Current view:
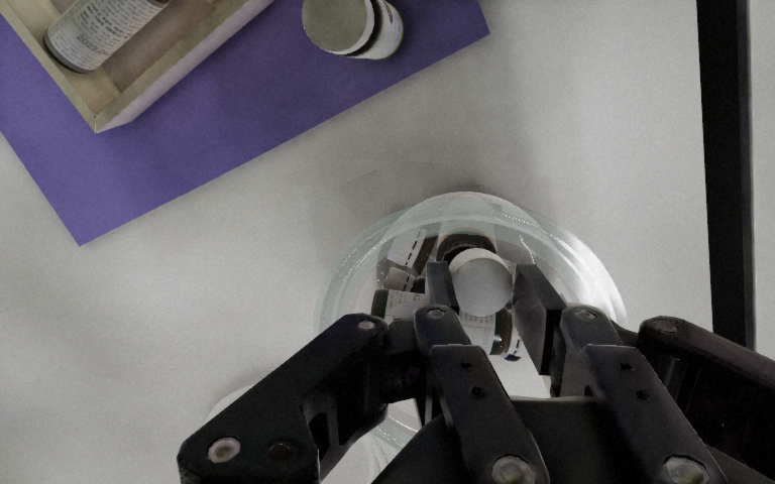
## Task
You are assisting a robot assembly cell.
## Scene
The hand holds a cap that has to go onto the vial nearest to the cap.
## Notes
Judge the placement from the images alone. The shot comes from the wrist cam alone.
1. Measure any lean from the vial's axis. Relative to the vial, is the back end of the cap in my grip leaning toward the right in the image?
Yes

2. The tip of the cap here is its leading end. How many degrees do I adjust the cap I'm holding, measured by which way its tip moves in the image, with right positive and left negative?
8°

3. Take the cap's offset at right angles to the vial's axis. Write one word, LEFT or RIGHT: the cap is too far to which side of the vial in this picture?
RIGHT

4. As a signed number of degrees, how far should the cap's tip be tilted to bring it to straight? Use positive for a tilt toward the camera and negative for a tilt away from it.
+6°
